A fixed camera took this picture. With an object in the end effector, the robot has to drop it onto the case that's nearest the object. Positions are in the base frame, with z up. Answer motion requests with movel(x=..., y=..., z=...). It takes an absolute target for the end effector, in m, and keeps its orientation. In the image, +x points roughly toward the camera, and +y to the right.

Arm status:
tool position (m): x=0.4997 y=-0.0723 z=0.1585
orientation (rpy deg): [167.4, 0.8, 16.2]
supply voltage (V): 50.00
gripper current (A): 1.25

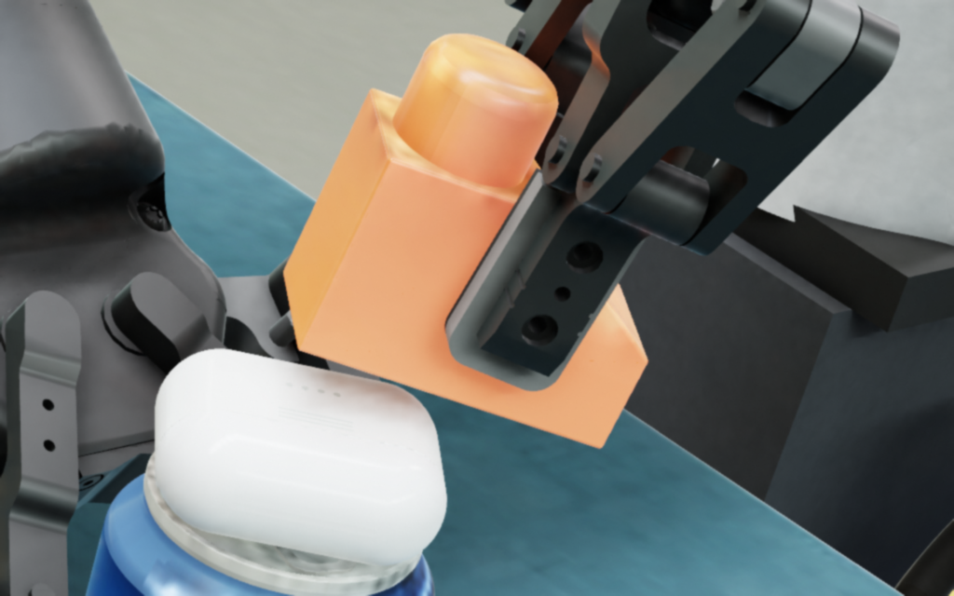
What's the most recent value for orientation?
[167.4, 0.8, 16.2]

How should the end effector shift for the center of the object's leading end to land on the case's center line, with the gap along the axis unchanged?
movel(x=0.5181, y=-0.0915, z=0.1585)

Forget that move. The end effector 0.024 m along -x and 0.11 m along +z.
movel(x=0.4757, y=-0.0723, z=0.2685)
